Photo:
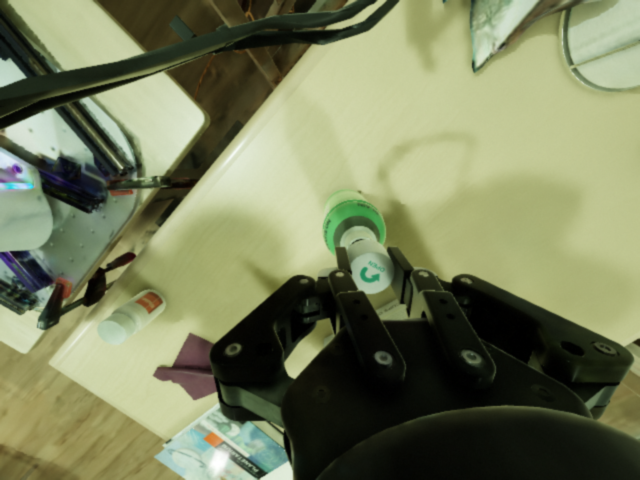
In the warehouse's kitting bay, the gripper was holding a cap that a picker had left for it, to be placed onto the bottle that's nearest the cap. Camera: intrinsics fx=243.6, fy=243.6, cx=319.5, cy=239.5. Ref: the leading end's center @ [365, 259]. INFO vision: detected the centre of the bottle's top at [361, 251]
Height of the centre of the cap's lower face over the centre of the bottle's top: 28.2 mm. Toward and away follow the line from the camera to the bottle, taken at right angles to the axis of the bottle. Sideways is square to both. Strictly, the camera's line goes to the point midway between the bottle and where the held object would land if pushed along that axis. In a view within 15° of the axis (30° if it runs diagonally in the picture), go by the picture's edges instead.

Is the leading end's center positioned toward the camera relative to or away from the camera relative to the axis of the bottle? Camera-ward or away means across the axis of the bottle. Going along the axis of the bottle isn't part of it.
Toward

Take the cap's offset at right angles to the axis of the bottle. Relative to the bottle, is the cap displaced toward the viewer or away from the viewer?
Toward the viewer

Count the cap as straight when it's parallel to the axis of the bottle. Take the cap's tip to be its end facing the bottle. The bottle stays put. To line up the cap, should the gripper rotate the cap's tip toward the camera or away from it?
Rotate the tip 4° away from the camera.

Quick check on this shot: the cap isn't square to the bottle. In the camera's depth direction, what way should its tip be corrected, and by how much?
Away from the camera, 4°
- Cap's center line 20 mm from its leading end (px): [370, 273]
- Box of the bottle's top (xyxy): [346, 236, 377, 265]
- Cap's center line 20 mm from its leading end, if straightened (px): [370, 271]
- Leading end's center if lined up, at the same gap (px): [367, 264]
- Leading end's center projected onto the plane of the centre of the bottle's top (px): [360, 247]
